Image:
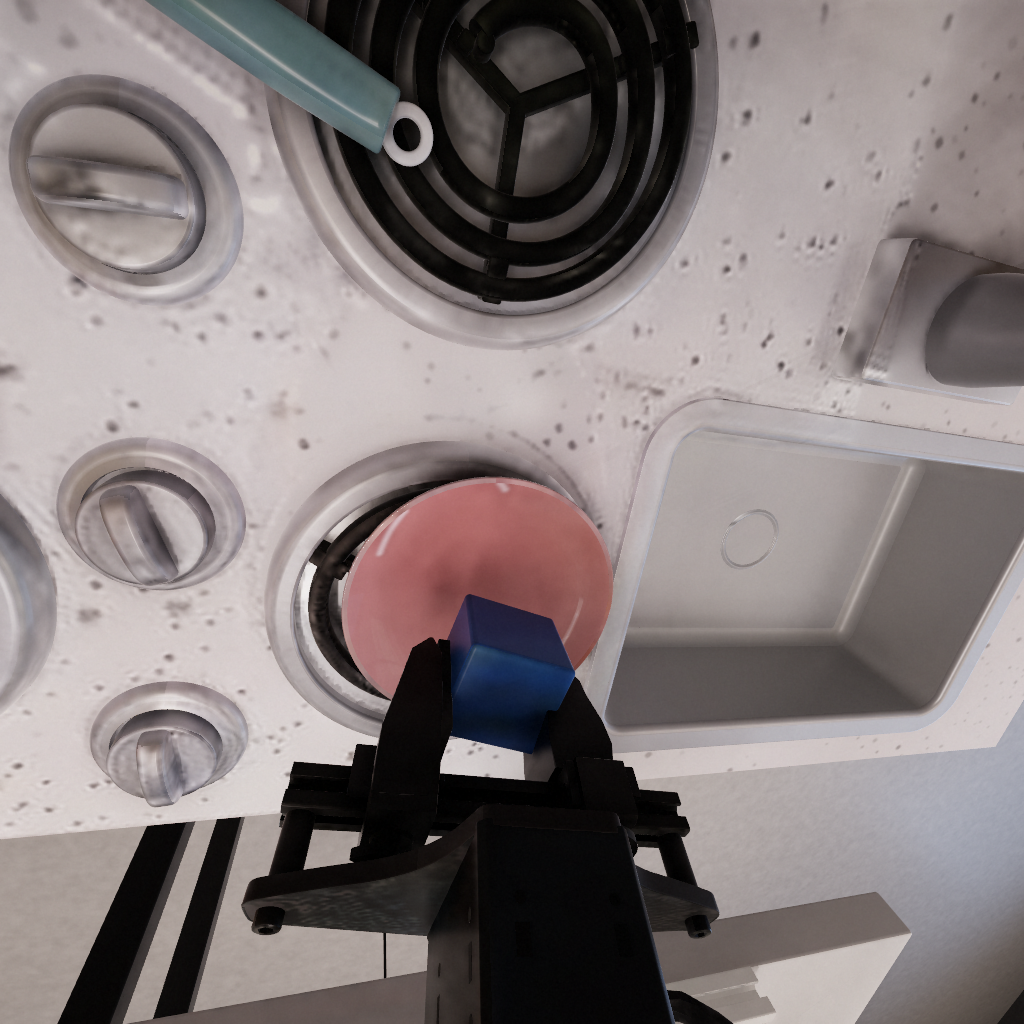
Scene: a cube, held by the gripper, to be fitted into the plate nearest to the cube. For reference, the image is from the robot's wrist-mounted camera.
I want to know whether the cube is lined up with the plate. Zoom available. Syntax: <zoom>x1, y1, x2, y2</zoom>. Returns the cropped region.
<zoom>260, 390, 700, 830</zoom>
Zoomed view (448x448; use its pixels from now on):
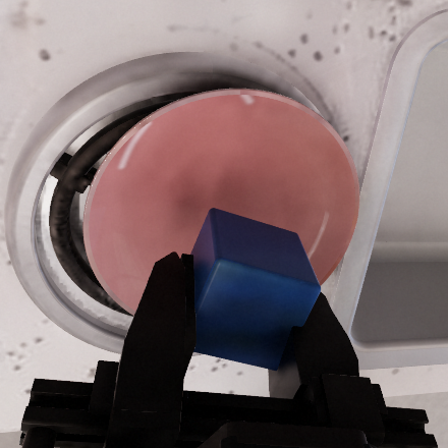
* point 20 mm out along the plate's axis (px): [241, 256]
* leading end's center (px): [238, 257]
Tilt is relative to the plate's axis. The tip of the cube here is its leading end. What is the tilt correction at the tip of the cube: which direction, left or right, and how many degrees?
Left, 4°
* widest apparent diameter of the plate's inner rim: 269 px
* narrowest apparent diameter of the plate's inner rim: 225 px
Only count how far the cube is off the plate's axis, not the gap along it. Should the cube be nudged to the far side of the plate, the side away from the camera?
No
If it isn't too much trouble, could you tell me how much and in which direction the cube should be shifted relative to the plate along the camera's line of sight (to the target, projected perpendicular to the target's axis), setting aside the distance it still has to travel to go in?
0.7 mm toward the camera
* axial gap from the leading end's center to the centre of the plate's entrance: 19.1 mm
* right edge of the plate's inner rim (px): [351, 177]
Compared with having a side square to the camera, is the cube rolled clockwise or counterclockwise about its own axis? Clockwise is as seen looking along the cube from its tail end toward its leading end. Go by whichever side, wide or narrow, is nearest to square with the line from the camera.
clockwise
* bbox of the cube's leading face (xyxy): [176, 204, 299, 306]
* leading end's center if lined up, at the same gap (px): [241, 254]
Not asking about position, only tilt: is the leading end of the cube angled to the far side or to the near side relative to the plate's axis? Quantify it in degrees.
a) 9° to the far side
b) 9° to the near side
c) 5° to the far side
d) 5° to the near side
c
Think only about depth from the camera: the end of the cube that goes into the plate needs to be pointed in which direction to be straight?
Toward the camera
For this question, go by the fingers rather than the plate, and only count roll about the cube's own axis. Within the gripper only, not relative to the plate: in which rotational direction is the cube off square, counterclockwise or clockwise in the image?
Clockwise
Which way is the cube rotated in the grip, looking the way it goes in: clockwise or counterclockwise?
clockwise
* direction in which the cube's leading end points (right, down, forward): [-0.14, -0.31, 0.94]
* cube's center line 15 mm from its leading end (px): [244, 286]
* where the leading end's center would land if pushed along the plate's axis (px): [227, 225]
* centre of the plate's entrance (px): [229, 223]
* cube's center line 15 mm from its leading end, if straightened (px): [248, 288]
